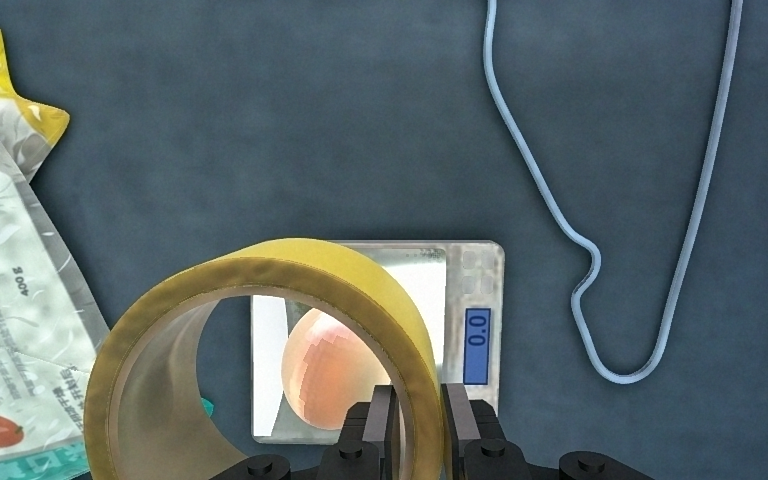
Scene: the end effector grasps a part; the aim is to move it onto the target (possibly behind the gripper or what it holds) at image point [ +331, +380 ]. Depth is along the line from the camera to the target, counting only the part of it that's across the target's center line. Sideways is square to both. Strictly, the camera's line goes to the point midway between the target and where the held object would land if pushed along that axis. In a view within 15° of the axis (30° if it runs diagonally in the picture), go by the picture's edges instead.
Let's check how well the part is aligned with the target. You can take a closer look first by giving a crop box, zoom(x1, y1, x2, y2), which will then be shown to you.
zoom(140, 70, 550, 480)
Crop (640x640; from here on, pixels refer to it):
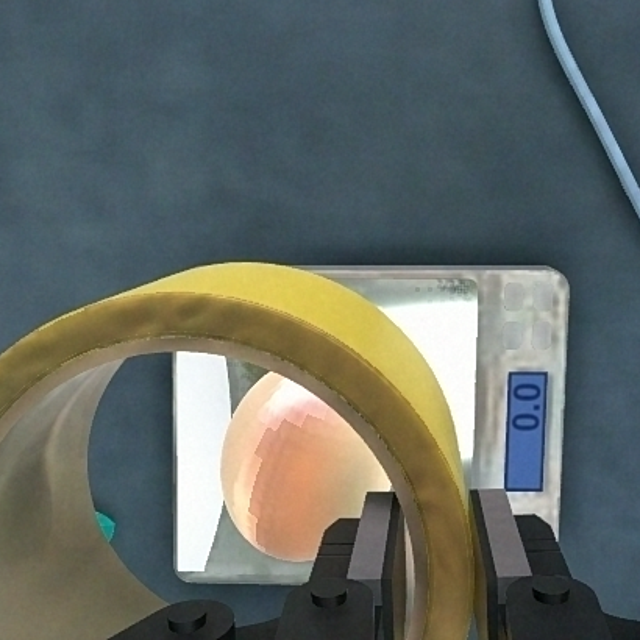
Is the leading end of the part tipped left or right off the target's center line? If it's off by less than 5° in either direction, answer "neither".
neither
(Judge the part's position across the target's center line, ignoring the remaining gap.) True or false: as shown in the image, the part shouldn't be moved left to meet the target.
True
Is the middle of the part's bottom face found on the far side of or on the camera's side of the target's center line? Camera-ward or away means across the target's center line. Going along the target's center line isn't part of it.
camera's side
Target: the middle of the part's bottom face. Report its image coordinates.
(250, 470)
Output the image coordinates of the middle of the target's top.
(298, 484)
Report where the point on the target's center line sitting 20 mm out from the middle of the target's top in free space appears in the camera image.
(285, 516)
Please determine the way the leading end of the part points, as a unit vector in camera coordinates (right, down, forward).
[0.06, -0.10, 0.99]
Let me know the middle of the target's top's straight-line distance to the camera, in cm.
21.4 cm
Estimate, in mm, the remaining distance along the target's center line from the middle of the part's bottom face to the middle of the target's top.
12.0 mm
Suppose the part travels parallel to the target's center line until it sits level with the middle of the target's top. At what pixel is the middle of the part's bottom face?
(260, 454)
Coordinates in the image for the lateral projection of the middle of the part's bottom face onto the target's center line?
(290, 502)
